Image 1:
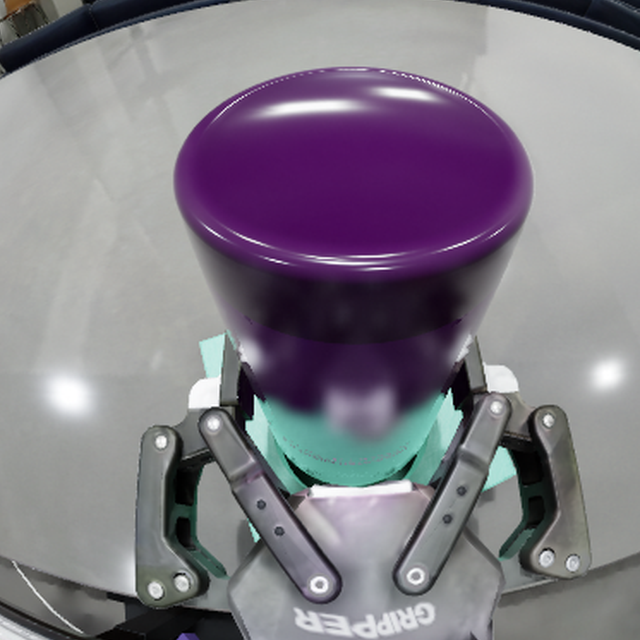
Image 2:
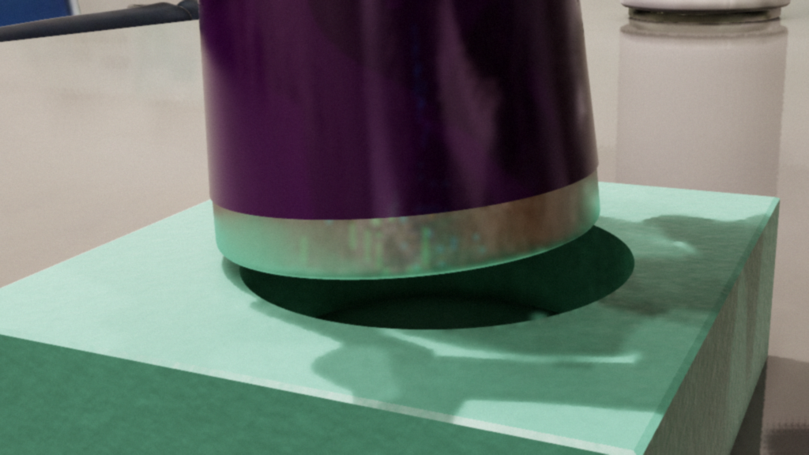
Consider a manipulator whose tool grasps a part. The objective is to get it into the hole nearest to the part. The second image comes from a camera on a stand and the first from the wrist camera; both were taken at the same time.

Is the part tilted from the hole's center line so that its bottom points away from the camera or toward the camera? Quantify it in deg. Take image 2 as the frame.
Toward, 3°
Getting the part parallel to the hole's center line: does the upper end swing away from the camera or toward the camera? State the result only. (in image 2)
Toward
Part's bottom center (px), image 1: (350, 407)
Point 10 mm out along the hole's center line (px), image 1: (351, 420)
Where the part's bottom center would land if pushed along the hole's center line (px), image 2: (408, 248)
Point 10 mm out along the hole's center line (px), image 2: (434, 210)
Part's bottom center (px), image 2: (408, 226)
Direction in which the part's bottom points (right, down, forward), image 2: [0.08, 0.97, 0.23]
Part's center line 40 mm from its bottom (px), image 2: (392, 43)
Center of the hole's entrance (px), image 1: (351, 423)
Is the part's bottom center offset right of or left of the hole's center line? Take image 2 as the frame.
Left
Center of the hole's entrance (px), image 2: (435, 255)
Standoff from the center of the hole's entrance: 5.1 mm
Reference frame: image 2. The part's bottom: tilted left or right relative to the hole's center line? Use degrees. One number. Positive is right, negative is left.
3
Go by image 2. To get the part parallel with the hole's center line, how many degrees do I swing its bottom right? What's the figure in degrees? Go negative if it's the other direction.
-3
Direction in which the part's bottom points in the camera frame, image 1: [-0.02, 0.48, 0.88]
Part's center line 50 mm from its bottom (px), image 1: (351, 370)
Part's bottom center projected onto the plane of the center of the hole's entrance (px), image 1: (350, 409)
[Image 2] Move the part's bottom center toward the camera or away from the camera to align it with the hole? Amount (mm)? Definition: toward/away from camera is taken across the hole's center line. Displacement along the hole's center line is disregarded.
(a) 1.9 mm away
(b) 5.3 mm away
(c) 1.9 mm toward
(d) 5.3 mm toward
d
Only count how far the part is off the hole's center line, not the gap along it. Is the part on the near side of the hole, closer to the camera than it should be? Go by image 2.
No
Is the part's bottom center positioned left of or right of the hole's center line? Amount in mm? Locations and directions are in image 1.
Left, 0.6 mm
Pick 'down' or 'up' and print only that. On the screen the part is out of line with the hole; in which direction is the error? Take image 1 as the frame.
up
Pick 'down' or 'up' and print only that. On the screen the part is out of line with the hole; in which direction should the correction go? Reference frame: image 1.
down
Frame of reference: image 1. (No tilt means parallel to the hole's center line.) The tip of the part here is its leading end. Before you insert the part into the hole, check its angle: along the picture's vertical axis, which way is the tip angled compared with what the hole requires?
Down
